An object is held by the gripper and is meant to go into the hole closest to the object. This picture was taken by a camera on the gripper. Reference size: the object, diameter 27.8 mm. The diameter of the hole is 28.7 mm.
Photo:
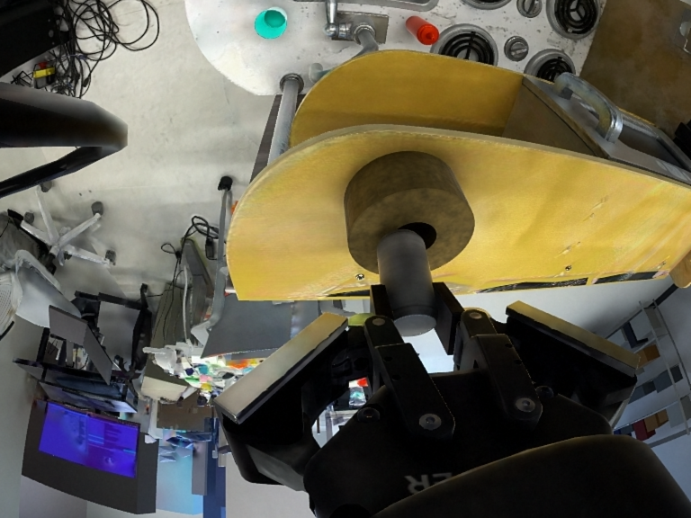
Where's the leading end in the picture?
(400, 243)
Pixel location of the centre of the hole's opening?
(413, 239)
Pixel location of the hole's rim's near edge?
(409, 223)
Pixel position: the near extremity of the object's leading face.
(395, 228)
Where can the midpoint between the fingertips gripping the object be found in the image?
(407, 297)
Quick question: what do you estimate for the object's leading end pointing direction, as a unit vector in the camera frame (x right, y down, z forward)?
[-0.02, -0.77, 0.64]
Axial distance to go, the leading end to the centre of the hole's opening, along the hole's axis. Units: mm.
2.2 mm
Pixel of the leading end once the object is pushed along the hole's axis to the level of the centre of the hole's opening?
(399, 240)
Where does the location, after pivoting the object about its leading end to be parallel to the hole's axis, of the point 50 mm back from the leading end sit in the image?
(416, 319)
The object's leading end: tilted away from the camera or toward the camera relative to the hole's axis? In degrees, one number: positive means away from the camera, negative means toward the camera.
2
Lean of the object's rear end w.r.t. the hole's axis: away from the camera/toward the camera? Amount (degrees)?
Toward, 2 degrees
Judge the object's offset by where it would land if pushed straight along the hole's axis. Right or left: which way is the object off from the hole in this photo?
It's off to the left.
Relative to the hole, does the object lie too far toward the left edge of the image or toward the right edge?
It lies too far toward the left edge.
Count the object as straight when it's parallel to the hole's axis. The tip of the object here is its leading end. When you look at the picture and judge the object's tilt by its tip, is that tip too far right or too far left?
The tip is too far right.
